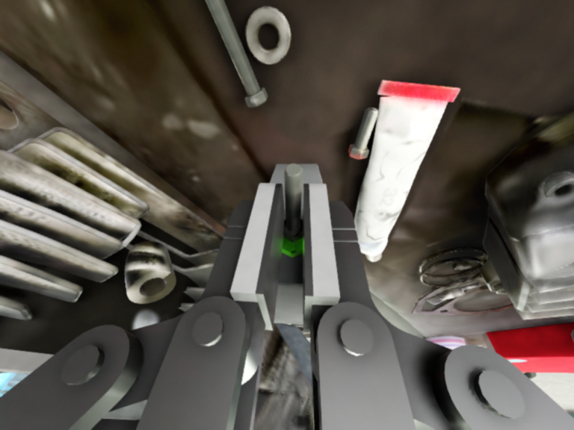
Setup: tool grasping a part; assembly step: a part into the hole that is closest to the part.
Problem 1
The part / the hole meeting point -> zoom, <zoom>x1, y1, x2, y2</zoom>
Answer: <zoom>230, 140, 370, 280</zoom>
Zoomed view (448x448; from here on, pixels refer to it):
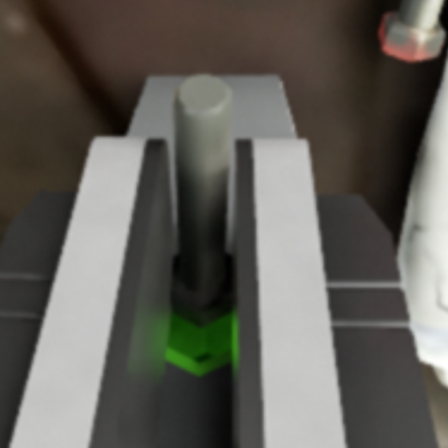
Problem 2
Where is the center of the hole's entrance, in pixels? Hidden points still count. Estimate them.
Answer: [202, 314]
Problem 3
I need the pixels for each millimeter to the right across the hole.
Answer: 8.7
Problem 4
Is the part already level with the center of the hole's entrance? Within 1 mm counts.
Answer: yes
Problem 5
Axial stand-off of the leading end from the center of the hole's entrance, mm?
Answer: 1 mm
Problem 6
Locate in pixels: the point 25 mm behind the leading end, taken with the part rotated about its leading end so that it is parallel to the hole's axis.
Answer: [196, 122]
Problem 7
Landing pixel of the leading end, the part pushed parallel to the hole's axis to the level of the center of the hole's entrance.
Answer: [202, 300]
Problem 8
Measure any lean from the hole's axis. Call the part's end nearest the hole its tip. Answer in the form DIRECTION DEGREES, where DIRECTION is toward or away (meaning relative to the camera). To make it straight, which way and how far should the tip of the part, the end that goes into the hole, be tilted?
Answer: toward 5
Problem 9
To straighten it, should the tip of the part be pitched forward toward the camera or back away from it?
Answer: The tip should be pitched forward toward the camera.
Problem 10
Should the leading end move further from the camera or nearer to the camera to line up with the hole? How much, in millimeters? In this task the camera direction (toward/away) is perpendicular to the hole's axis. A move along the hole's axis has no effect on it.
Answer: nearer, 2 mm
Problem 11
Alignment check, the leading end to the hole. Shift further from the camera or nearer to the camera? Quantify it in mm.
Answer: nearer, 2 mm
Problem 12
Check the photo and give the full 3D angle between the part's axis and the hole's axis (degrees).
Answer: 5 degrees
